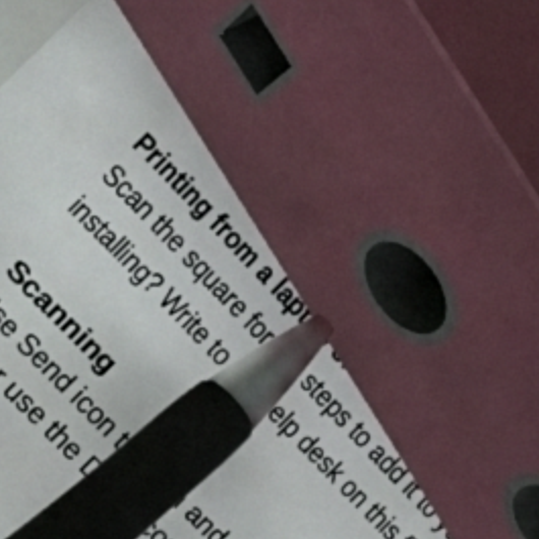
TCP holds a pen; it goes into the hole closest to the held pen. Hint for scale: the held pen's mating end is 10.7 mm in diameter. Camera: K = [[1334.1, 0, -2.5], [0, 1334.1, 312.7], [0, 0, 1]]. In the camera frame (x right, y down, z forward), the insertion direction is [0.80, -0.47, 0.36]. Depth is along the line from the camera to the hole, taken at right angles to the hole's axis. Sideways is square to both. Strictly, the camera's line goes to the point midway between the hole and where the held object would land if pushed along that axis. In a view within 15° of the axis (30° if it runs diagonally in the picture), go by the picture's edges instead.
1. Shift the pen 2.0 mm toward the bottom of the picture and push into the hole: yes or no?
No. Swing the pen's rear end 6 degrees toward the top of the picture and 12 degrees nearer to the camera, pivoting on its leading end. Then make that move, and slide it straight in.
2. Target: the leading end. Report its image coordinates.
(324, 323)
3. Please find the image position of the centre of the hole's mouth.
(404, 288)
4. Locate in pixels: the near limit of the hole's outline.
(432, 269)
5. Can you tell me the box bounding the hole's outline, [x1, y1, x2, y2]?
[364, 241, 446, 334]
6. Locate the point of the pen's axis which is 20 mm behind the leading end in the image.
(218, 414)
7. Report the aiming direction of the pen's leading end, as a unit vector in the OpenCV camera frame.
[0.77, -0.62, 0.18]
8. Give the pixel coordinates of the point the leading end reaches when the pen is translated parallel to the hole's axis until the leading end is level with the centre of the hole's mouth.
(397, 275)
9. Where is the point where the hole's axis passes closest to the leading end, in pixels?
(331, 336)
